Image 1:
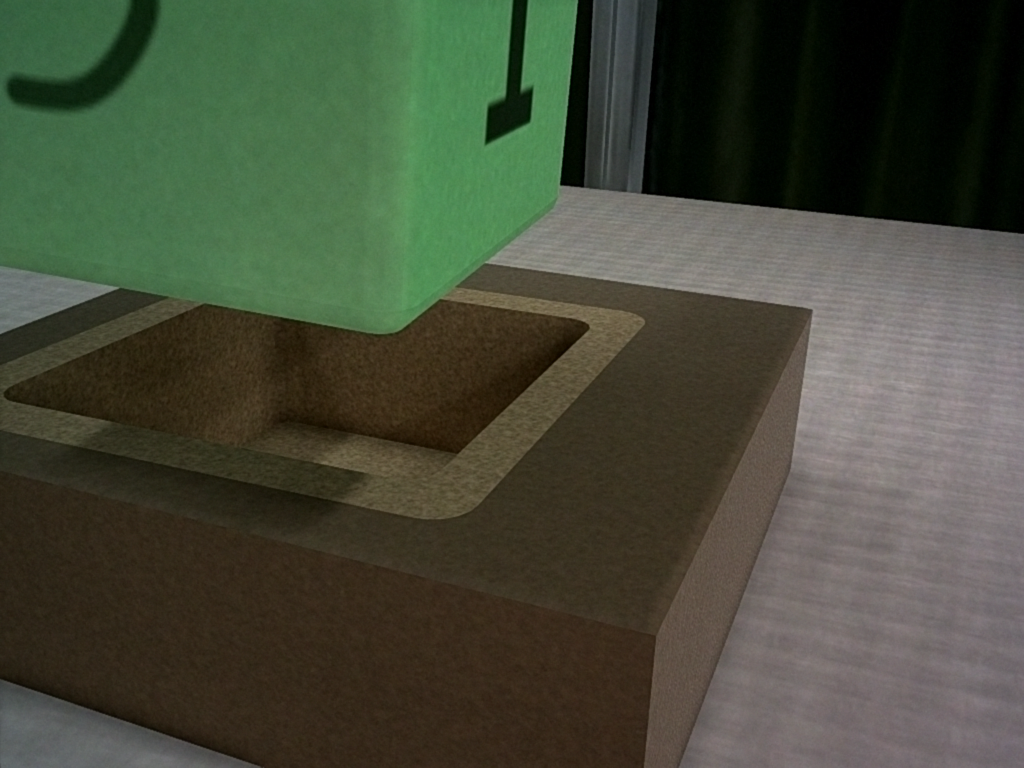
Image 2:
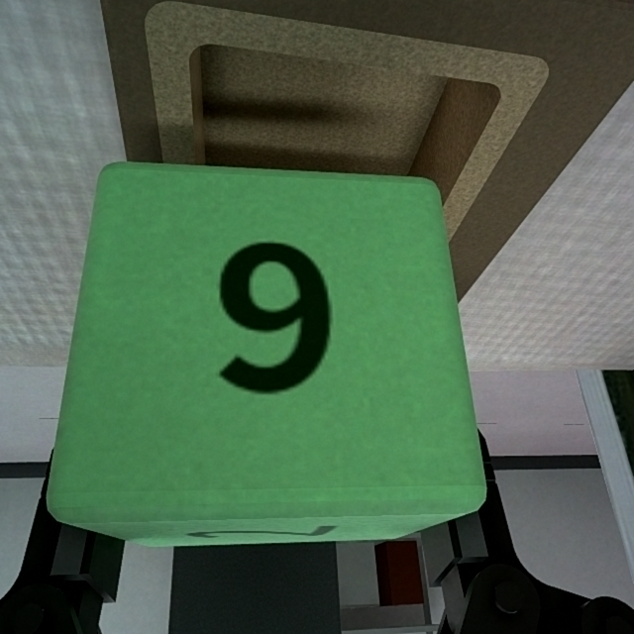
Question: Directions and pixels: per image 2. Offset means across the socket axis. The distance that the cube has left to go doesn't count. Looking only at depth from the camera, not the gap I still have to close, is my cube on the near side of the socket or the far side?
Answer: It's on the near side.

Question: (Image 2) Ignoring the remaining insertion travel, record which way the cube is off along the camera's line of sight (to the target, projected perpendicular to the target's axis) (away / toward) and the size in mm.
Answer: Toward, 0.9 mm

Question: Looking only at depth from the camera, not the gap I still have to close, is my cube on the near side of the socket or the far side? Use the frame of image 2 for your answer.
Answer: It's on the near side.

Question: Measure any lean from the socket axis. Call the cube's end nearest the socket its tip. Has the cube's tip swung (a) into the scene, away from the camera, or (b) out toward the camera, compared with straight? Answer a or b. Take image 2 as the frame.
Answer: b

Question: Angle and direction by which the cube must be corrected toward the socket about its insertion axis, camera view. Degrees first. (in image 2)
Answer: 4.3° clockwise

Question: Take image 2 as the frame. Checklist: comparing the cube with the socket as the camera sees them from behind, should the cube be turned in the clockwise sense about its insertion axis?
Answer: Yes

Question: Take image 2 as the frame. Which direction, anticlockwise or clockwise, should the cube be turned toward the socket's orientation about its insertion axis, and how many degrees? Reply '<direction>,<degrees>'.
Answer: clockwise,4.3

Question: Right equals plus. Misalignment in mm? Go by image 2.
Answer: -16.7 mm

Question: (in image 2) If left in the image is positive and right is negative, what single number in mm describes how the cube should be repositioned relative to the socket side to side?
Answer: -16.7 mm

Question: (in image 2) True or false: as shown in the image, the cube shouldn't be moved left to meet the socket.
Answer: True
